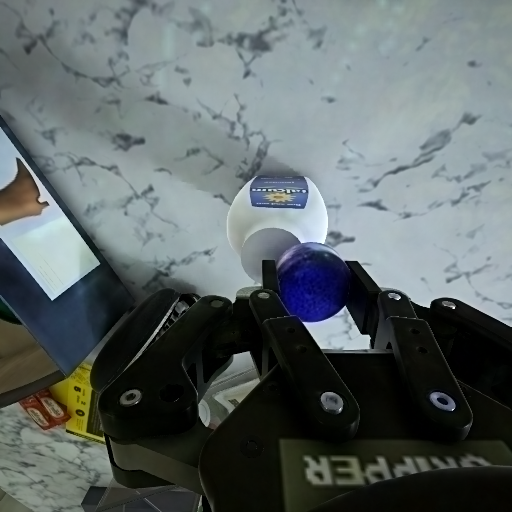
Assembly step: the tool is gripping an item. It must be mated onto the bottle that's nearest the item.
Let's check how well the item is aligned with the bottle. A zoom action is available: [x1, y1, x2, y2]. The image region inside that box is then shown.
[200, 120, 460, 380]
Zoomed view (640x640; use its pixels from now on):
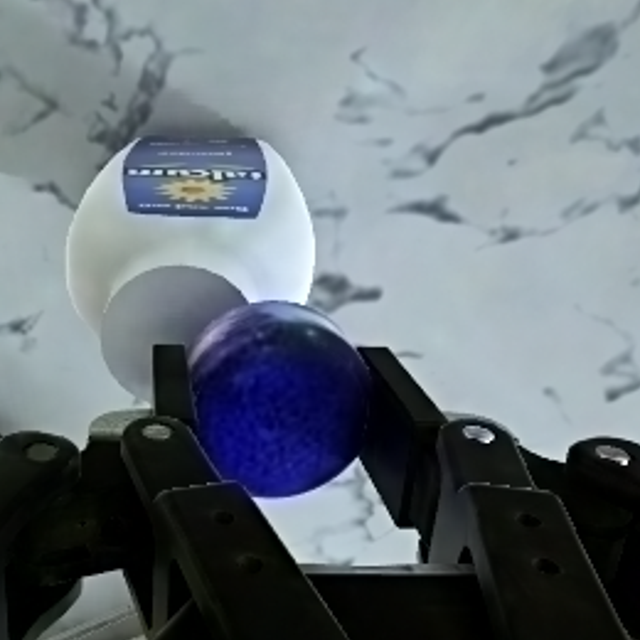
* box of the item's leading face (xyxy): [175, 300, 358, 463]
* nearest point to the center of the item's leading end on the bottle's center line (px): x=176, y=355
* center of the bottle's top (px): x=178, y=340
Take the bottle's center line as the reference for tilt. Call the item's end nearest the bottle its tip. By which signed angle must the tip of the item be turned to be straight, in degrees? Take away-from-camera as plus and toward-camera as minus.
-3°
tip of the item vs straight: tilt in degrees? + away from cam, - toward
+3°
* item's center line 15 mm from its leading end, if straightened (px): x=270, y=421
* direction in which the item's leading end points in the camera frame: [-0.02, -0.36, 0.93]
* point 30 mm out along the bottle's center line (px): x=169, y=405
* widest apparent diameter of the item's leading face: 185 px
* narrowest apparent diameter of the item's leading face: 161 px
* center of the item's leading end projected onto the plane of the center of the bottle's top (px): x=265, y=369
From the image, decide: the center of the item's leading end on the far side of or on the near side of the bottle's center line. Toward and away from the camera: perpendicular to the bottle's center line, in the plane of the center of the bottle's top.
far side
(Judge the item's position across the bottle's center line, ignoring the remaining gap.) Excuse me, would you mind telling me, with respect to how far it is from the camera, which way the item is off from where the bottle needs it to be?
Too far from the camera
